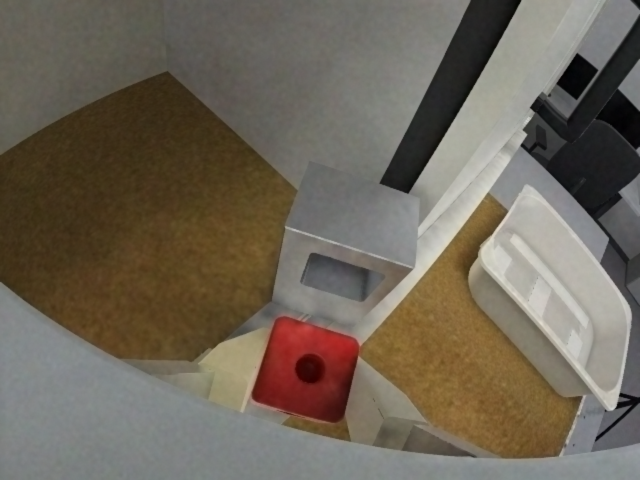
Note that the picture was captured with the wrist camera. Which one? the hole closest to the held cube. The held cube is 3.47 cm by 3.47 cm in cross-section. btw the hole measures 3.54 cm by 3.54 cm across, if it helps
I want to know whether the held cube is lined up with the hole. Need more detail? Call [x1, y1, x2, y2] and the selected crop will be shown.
[190, 170, 500, 480]
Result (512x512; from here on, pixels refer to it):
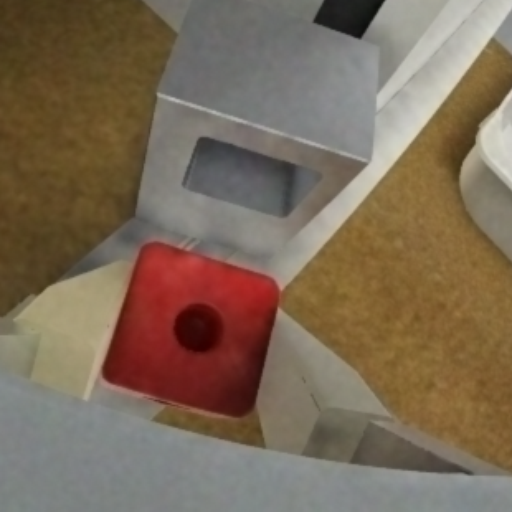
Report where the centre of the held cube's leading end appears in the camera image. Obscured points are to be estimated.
[201, 274]
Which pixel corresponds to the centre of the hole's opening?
[247, 181]
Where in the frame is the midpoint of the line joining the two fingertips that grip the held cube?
[191, 310]
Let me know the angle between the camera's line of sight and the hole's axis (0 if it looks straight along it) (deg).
62.9°
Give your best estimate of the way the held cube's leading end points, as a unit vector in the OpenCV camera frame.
[0.24, -0.80, 0.55]
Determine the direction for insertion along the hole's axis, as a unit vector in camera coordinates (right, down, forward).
[0.23, -0.80, 0.55]
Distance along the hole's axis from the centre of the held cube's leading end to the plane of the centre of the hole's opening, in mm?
31.5 mm
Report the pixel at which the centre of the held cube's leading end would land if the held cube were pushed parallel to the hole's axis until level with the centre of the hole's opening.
[228, 170]
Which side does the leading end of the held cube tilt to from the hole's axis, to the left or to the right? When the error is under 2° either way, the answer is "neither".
neither
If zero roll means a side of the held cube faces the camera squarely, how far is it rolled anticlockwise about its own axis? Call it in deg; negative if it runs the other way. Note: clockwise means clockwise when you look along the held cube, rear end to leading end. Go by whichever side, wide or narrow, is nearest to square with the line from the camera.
-8.4
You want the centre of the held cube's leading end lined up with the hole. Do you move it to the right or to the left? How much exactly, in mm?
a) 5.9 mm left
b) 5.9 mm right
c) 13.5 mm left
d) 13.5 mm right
b
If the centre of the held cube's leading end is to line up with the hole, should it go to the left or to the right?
right
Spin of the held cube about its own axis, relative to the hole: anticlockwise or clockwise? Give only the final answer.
clockwise
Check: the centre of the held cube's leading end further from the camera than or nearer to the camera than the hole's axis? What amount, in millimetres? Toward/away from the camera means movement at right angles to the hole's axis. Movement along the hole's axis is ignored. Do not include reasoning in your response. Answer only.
nearer, 3.9 mm
